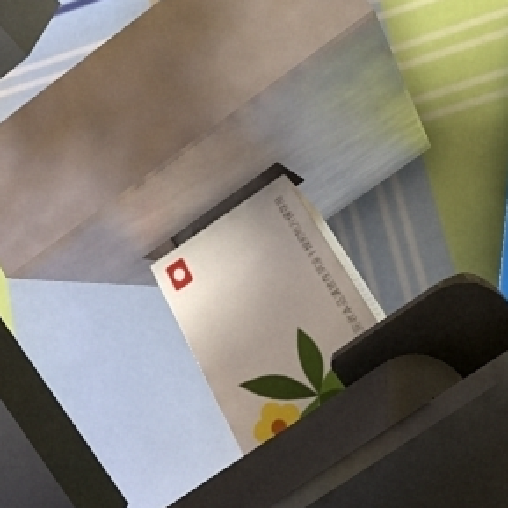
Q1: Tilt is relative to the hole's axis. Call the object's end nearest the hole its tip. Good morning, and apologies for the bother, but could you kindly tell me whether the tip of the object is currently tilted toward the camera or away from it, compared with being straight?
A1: Away

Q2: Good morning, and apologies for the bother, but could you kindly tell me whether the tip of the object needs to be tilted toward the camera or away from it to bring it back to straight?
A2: Toward

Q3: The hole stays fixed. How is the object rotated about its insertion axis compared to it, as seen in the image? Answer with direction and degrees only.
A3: clockwise 2.6 degrees

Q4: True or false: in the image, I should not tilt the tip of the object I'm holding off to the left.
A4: False

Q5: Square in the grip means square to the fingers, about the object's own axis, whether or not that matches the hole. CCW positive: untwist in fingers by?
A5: +3.2°

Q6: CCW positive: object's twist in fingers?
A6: -3.2°

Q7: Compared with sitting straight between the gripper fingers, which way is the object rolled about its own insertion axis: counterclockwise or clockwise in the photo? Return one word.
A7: clockwise
